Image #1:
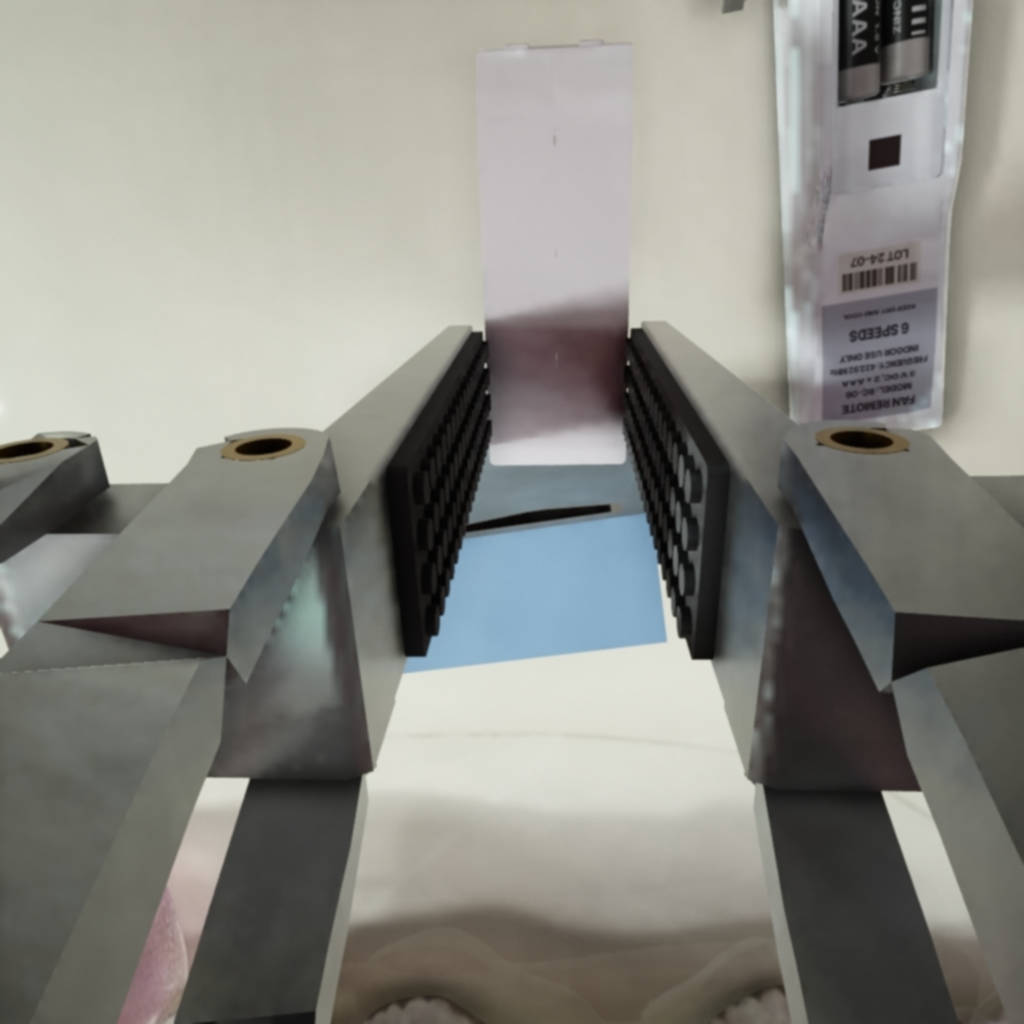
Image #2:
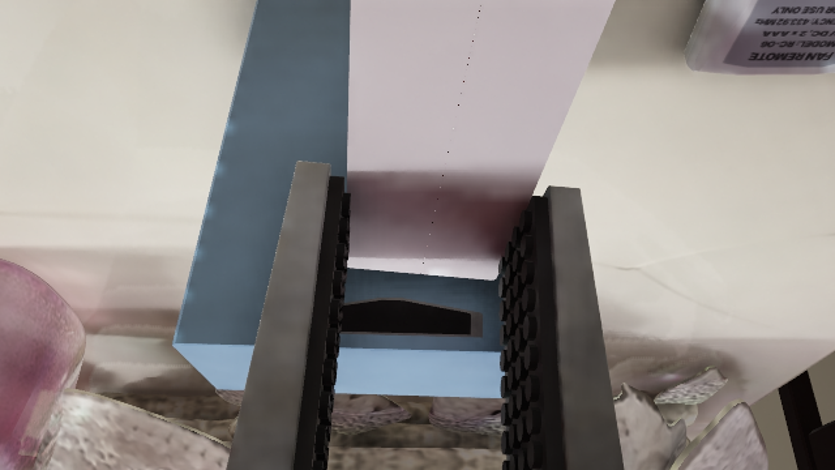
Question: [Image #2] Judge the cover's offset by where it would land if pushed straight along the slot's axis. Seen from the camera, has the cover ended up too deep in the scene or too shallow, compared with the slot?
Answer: Too deep

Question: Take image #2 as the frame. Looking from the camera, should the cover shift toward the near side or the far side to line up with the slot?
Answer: Near side

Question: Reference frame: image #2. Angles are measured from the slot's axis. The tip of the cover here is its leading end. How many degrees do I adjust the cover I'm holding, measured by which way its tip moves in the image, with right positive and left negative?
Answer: 9.0°

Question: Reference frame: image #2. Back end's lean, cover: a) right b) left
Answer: a

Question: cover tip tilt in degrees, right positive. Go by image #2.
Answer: -9.0

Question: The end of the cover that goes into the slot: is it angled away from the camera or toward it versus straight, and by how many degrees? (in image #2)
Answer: Toward the camera, 2.7°

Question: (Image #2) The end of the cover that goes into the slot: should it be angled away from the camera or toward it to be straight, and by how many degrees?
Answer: Away from the camera, 2.7°

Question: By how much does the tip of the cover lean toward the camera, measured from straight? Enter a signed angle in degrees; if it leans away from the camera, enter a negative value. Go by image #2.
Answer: 2.7°

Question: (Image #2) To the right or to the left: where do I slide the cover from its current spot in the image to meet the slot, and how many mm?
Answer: To the left, 6.2 mm

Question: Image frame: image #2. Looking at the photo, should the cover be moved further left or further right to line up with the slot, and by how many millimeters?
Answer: Further left, 6.2 mm
